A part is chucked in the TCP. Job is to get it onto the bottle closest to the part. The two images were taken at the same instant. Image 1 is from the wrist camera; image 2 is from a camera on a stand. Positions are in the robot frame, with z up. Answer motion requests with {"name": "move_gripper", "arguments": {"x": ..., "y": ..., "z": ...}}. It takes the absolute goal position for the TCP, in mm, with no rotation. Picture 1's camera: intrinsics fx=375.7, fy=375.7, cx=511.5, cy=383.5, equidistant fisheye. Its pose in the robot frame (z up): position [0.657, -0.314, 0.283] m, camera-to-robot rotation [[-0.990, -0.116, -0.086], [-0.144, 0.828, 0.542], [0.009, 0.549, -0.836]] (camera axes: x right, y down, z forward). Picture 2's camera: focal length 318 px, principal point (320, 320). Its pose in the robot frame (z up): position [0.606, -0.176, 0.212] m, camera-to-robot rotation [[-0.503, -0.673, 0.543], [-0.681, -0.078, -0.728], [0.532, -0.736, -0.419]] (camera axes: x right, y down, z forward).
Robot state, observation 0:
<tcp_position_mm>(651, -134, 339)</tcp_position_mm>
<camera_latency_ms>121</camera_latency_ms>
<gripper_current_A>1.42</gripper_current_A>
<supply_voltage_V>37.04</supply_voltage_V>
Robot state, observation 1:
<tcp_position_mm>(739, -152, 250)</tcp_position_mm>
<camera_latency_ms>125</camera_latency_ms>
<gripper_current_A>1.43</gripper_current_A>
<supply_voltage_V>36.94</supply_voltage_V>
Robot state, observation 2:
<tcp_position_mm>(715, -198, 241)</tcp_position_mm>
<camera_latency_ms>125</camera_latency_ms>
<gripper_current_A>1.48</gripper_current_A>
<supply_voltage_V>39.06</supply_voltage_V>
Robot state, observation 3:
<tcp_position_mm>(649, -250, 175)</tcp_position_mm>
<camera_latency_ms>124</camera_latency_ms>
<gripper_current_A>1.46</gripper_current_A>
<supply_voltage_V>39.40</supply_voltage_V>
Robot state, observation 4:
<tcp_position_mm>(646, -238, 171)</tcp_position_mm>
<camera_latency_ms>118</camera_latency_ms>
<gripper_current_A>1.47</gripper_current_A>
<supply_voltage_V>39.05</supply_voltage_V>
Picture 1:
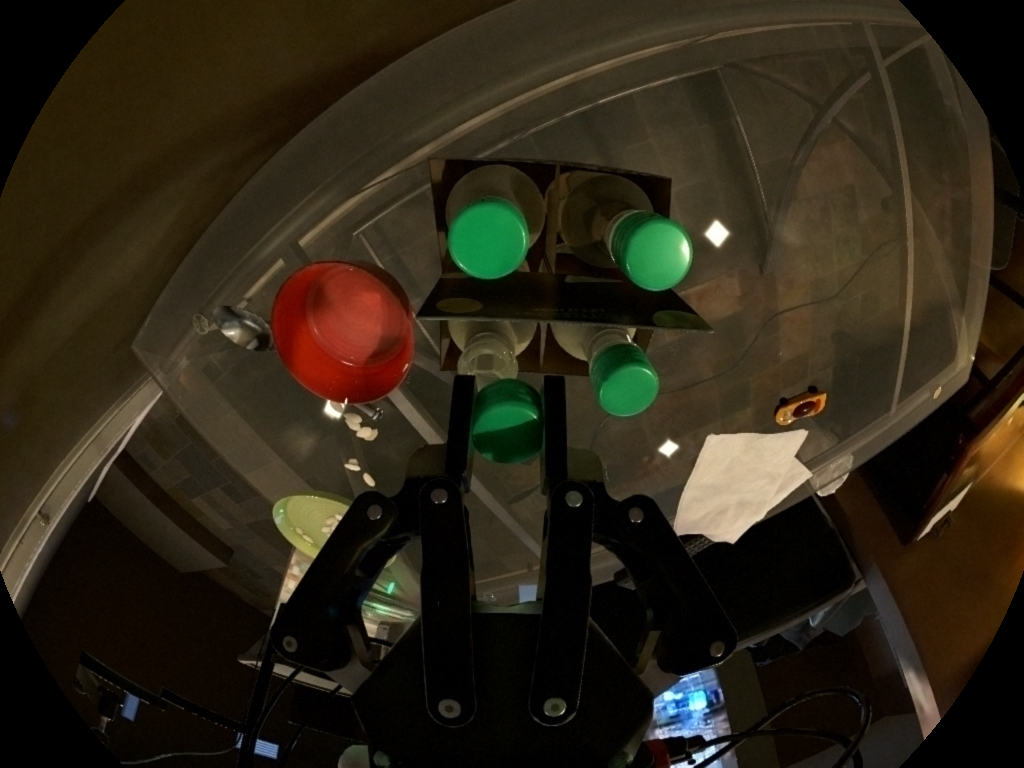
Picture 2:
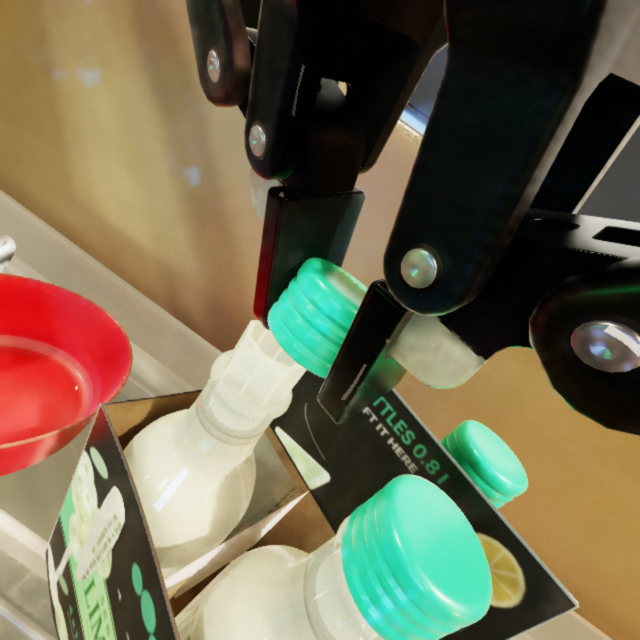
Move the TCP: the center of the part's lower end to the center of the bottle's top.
{"name": "move_gripper", "arguments": {"x": 655, "y": -239, "z": 162}}
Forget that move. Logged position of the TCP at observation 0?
(651, -134, 339)
